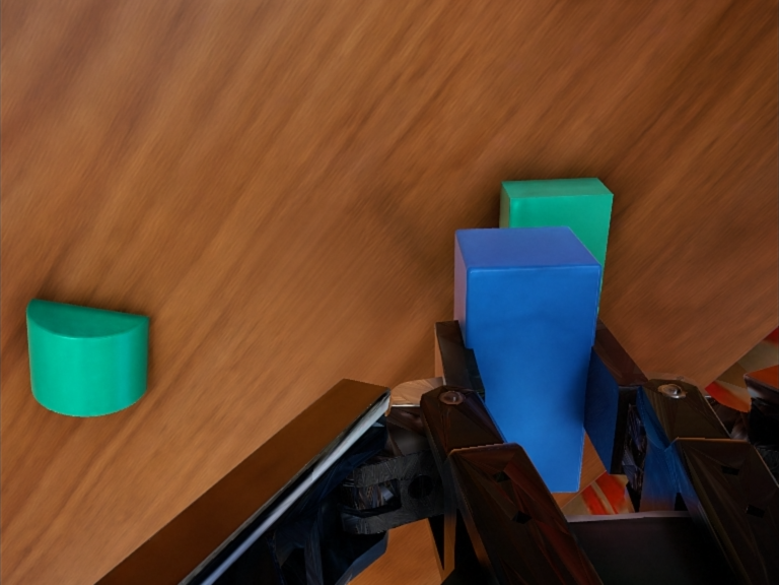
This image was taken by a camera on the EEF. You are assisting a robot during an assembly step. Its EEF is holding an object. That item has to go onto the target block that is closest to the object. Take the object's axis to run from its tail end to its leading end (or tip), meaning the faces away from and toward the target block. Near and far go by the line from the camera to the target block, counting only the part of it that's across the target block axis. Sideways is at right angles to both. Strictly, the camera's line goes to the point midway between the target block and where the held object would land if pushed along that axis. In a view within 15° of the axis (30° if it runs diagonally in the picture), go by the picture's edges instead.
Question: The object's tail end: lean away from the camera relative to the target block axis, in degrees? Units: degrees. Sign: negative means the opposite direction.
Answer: -5.6
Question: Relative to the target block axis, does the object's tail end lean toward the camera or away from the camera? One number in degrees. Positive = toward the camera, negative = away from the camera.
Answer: 5.6
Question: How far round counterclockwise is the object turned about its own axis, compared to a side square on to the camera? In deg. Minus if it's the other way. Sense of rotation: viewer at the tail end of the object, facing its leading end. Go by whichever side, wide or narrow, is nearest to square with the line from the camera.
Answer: -21.6
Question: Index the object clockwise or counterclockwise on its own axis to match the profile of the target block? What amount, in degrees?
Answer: counterclockwise, 0.8°
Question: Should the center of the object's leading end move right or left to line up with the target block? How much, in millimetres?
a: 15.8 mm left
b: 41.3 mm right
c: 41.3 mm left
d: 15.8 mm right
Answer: d
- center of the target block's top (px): (553,295)
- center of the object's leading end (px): (507,333)
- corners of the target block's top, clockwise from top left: (509,197), (614,193), (590,378), (500,382)
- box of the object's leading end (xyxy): [452, 225, 569, 428]
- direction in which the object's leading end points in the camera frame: [-0.01, -0.38, 0.93]
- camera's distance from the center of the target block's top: 20.0 cm
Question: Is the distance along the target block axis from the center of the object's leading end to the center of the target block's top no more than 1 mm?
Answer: no
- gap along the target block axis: 17.8 mm
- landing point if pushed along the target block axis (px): (496,301)
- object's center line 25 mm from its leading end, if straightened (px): (525,388)
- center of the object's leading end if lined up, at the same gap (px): (568,326)
